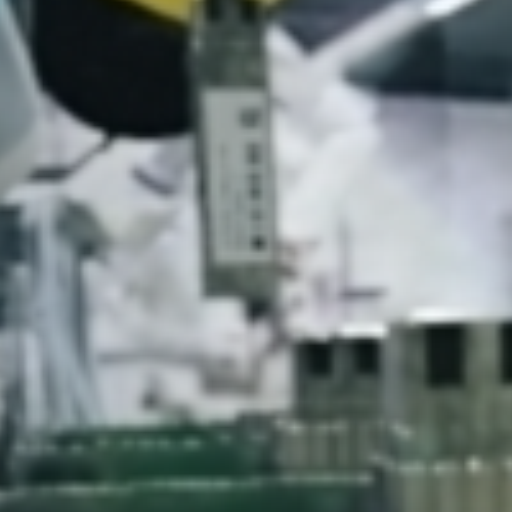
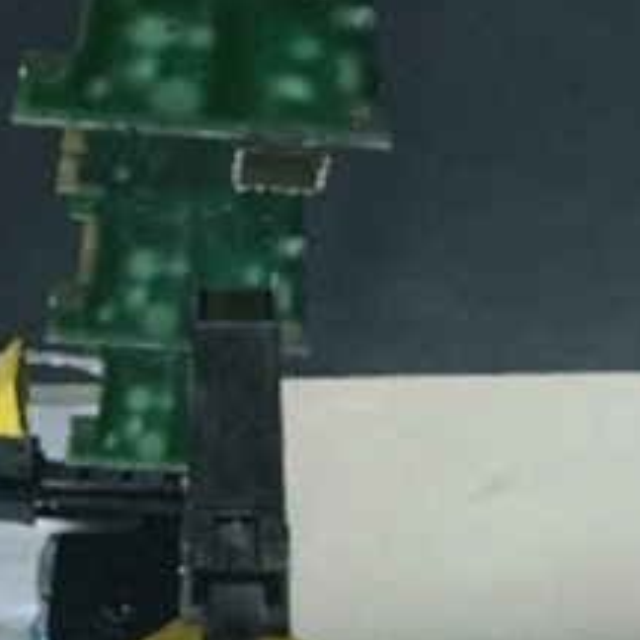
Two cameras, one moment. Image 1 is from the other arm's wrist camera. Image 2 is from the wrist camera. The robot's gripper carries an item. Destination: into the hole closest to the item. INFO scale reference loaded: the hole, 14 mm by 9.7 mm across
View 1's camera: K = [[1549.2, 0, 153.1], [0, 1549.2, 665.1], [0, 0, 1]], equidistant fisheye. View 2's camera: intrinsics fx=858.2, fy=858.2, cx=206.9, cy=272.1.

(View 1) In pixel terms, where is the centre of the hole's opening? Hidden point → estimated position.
[278, 408]
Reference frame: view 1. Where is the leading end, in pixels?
[240, 301]
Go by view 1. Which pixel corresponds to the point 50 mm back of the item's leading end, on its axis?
[227, 35]
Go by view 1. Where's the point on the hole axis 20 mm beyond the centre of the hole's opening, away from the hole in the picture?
[274, 300]
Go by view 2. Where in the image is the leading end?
[236, 285]
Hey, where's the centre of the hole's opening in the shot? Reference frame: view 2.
[280, 171]
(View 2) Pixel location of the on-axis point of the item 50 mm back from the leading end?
[236, 597]
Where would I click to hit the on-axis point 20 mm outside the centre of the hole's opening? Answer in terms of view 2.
[283, 268]
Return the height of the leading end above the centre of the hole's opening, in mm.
19.9 mm
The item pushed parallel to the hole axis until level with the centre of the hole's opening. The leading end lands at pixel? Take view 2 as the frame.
[237, 190]
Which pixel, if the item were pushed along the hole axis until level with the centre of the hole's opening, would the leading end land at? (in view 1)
[244, 410]
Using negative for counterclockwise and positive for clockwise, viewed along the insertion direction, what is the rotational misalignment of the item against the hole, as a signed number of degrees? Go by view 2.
-6.8°
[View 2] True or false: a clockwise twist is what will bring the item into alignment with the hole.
True
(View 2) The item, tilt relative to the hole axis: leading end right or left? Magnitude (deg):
left, 0.5°
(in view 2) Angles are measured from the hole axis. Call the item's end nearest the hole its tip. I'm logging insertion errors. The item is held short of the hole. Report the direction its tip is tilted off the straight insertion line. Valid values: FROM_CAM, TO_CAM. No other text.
FROM_CAM
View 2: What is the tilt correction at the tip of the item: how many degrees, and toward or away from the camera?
3.9° toward the camera
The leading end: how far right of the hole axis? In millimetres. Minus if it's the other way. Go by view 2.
-7.5
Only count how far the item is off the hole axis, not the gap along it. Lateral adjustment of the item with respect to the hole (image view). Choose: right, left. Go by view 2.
Right
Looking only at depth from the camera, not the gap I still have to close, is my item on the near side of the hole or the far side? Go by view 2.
It's on the far side.
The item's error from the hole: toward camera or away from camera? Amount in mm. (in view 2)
Away from camera, 5.2 mm.
